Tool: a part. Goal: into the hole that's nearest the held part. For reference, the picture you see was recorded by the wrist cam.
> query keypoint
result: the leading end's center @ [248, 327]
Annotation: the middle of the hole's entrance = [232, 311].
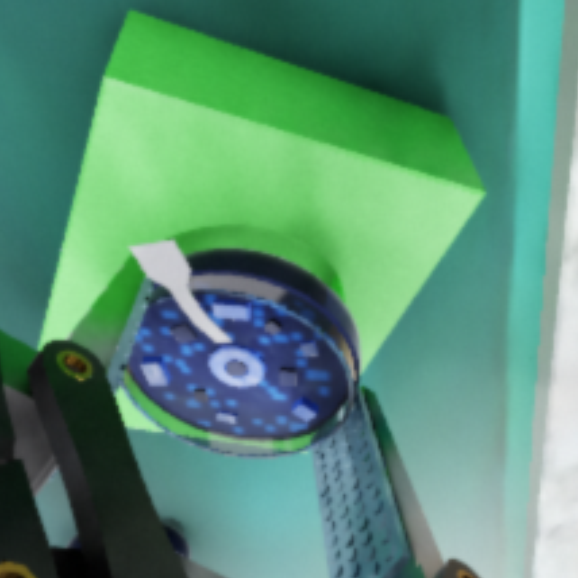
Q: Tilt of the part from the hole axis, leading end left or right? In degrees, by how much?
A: right, 12°
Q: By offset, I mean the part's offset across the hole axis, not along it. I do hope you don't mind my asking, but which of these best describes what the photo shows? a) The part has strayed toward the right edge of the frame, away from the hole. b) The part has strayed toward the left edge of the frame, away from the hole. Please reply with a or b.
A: a
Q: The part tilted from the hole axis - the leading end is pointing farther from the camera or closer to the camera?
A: farther
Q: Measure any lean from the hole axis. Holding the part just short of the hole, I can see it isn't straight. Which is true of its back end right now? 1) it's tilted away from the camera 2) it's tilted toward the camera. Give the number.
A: 2
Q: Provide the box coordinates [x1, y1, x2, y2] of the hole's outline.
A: [116, 225, 344, 381]
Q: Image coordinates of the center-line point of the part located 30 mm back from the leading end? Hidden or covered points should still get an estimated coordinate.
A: [223, 413]
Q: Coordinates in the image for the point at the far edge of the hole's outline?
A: [232, 381]
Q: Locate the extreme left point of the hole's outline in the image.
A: [116, 312]
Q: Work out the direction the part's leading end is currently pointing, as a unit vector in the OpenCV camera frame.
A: [0.12, -0.54, 0.83]
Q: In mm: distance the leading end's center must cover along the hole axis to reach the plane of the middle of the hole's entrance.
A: 7.9 mm
